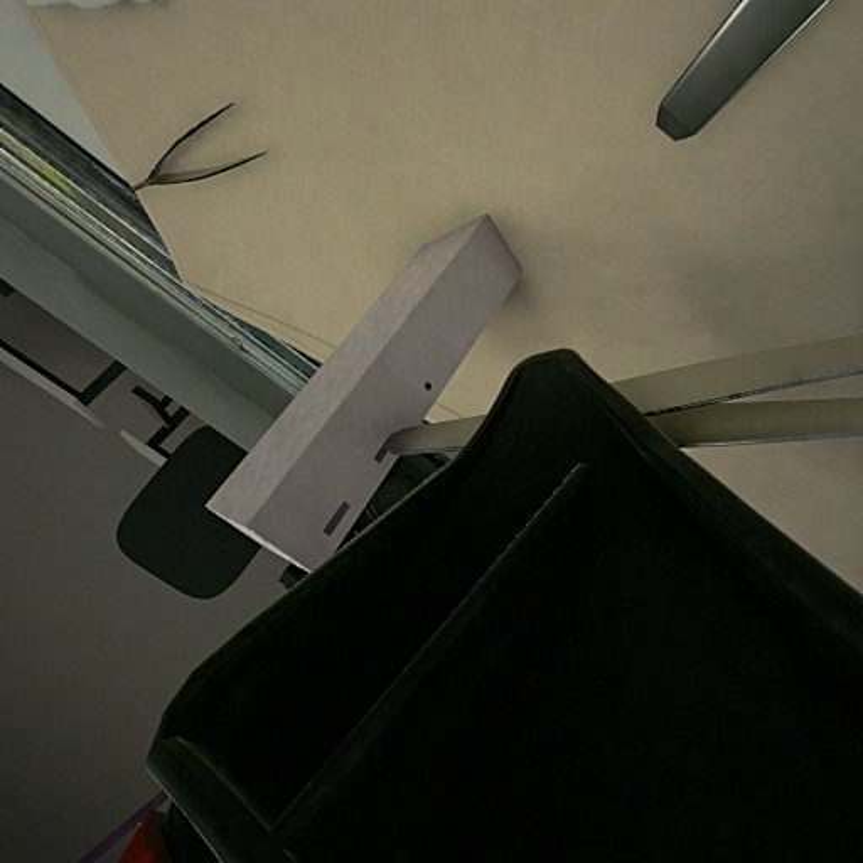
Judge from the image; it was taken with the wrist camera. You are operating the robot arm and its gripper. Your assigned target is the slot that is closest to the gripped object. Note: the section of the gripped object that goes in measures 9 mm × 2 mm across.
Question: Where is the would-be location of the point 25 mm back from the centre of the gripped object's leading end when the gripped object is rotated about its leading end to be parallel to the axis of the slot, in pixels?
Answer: [449, 445]

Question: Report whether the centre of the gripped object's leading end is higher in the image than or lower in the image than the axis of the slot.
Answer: Higher

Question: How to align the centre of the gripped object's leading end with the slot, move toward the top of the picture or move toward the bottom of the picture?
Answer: Down

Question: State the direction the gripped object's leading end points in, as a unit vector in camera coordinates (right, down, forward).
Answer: [-0.72, 0.09, 0.69]

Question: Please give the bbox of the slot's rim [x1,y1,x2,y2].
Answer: [373, 431, 398, 464]

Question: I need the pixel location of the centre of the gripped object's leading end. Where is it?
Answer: [388, 442]

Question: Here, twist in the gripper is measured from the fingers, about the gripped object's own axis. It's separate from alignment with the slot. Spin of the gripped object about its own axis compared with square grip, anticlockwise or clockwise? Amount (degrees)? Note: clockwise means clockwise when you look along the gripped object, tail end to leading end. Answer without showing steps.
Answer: 0°

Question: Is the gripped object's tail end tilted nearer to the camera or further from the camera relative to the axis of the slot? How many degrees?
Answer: 8° further

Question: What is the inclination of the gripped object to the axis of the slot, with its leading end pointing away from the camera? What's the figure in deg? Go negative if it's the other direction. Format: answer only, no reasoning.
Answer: -8

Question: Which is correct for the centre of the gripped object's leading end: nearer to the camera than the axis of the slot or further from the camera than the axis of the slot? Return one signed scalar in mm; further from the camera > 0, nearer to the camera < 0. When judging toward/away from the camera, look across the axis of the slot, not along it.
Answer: -3.0

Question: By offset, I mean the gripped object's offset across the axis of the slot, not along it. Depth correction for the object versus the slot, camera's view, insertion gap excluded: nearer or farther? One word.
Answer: farther

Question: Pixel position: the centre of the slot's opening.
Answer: [385, 447]

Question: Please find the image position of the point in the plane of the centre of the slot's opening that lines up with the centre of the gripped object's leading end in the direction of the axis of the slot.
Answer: [376, 442]

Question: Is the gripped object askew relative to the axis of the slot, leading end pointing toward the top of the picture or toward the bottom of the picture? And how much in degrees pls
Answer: 6° down

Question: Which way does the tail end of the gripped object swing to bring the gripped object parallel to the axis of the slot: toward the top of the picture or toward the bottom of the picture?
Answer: Down

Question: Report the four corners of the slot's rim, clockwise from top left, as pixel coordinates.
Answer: [391, 431], [398, 437], [379, 464], [373, 458]

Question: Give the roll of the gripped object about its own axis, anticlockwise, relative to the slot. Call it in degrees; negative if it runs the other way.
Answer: -1

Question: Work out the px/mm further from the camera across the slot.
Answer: 3.0

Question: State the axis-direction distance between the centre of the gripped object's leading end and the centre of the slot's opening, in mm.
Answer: 5.7
